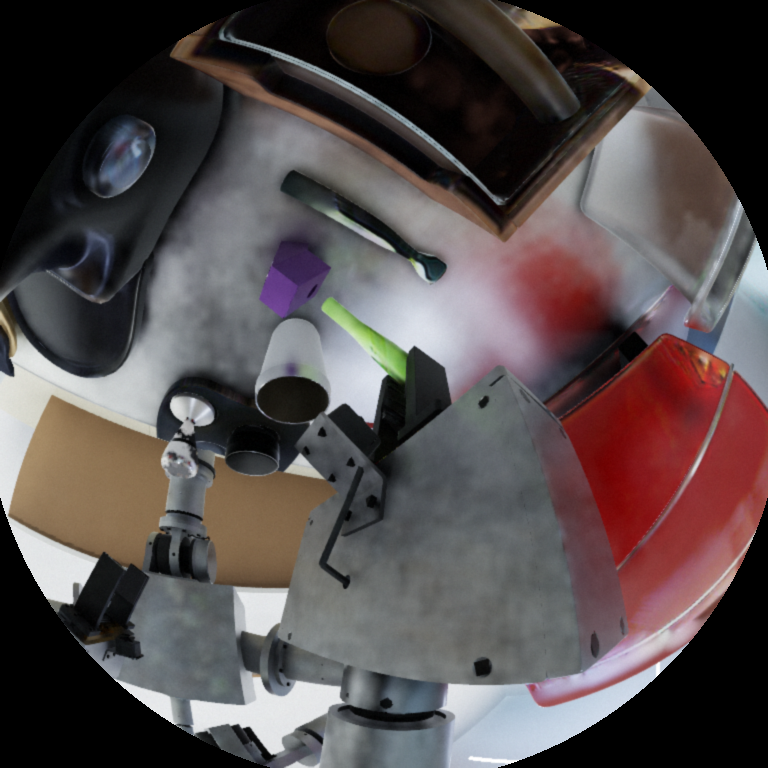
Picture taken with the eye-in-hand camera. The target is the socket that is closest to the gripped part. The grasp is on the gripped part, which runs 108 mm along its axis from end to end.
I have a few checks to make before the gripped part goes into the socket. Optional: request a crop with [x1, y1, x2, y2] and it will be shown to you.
[270, 250, 370, 350]
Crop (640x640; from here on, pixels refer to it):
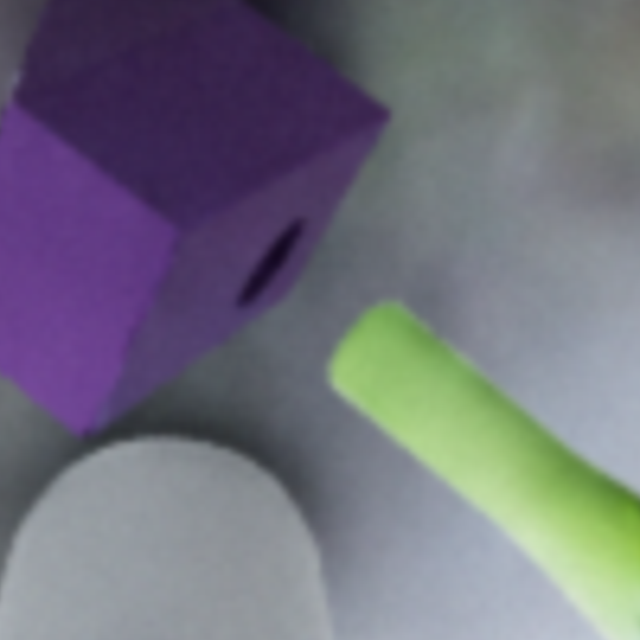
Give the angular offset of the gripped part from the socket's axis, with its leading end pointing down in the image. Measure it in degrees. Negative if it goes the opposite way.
-2
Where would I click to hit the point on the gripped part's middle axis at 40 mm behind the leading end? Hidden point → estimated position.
(629, 566)
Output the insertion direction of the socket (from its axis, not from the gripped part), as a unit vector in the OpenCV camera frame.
[-0.77, -0.61, -0.16]
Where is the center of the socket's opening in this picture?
(271, 263)
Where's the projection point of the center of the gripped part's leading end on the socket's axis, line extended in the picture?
(348, 324)
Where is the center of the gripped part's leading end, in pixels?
(350, 331)
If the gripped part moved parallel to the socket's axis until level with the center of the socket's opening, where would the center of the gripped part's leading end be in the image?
(273, 272)
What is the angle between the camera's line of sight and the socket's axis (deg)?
76 degrees
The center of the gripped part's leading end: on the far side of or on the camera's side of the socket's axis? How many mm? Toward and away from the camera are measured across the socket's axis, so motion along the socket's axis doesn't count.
Can't tell exactly from this view: somewhere between 1.0 mm to the far side and 13.0 mm to the far side. I'd look again from closer, or from another side.
